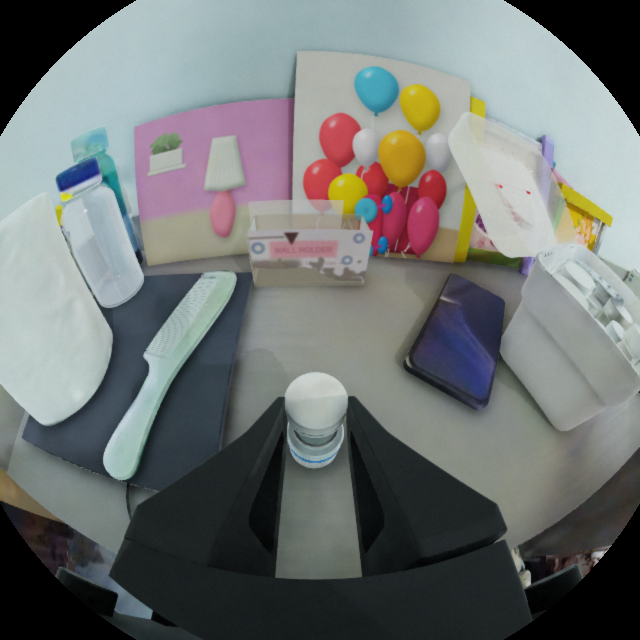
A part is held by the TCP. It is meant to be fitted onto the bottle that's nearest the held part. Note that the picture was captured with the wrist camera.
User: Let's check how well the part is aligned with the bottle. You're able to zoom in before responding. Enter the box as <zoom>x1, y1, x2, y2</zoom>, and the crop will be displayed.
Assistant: <zoom>260, 370, 370, 480</zoom>
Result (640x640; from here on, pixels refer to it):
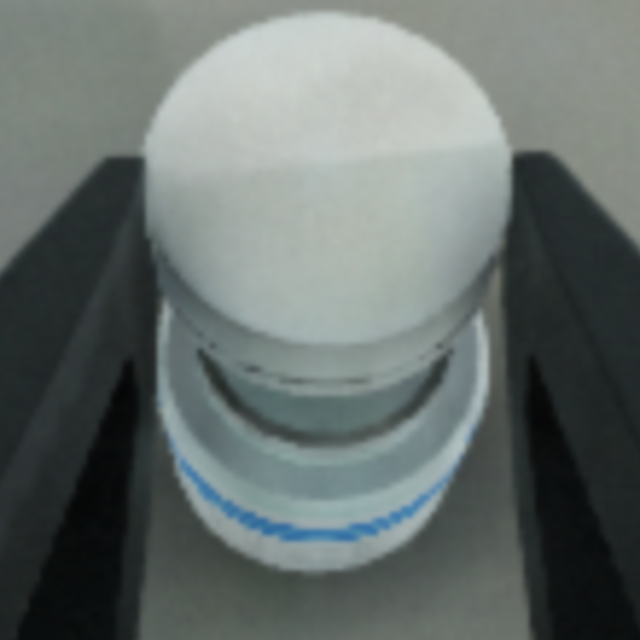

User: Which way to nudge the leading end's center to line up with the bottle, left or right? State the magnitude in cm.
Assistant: right, 0.1 cm

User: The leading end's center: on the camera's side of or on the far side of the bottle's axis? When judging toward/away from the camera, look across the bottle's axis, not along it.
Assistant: far side

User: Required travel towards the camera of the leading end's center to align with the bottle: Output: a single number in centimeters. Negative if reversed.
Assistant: 0.6

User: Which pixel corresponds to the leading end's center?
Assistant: x=324, y=229

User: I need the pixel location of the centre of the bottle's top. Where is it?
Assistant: x=325, y=325

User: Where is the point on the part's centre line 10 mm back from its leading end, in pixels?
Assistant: x=327, y=180

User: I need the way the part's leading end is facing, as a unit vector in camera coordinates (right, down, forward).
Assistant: [-0.04, 0.66, 0.75]

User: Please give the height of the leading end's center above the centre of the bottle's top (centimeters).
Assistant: 0.7 cm

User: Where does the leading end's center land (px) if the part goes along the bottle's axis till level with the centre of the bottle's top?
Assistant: x=322, y=261

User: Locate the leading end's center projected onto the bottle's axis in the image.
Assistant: x=327, y=296

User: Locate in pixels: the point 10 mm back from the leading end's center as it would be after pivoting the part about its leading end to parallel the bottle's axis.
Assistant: x=327, y=177

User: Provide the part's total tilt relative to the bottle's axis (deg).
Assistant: 2°
